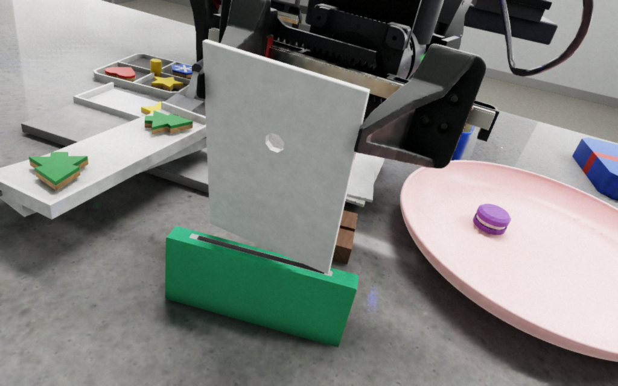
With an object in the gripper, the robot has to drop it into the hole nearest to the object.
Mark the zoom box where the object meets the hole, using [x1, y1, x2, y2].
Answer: [60, 0, 440, 380]
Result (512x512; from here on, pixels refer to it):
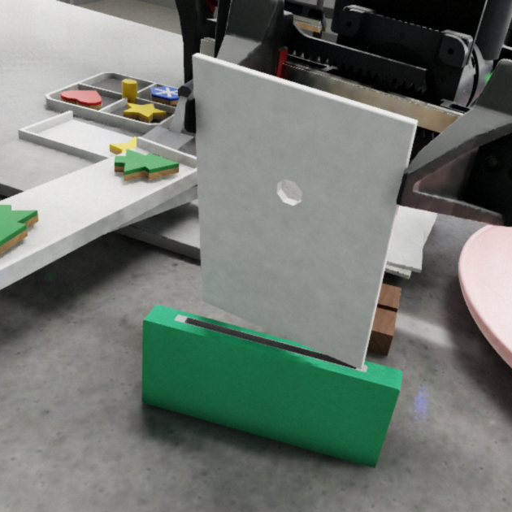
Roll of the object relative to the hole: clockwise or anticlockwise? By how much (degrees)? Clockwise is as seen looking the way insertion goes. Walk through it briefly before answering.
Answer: Across its leading end, its midline runs from [204, 299] to [361, 367]
Matched to the hole, that would run from [195, 311] to [367, 353]
So it's rolled about 12° clockwise
=> clockwise, 12 degrees
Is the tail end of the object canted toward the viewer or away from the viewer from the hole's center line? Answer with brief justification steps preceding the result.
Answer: If it were straight, the object would be seen about 51° from end-on
It's seen about 43° from end-on
Its tail end leans 51 - 43 = 8° toward the viewer, so its leading end points away from the viewer
=> toward
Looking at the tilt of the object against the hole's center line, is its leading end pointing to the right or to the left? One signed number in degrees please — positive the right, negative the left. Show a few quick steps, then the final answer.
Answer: Leading end at [280, 332]
50 mm back along its center line: [288, 233]
If it were straight, that would be at [298, 223]
The difference has a component of 8.6 px to the left
At about 2.85 px/mm, that's 8.6 / 2.85 = 3.0 mm
Its tail end leans asin(3.0 / 50) = 3° that way, so its leading end points to the right
=> 3
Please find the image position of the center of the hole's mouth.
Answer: [270, 342]
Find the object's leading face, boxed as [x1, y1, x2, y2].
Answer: [202, 297, 363, 369]
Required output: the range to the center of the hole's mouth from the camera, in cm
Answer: 24.5 cm
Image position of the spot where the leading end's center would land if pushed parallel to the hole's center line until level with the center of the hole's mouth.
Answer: [277, 345]
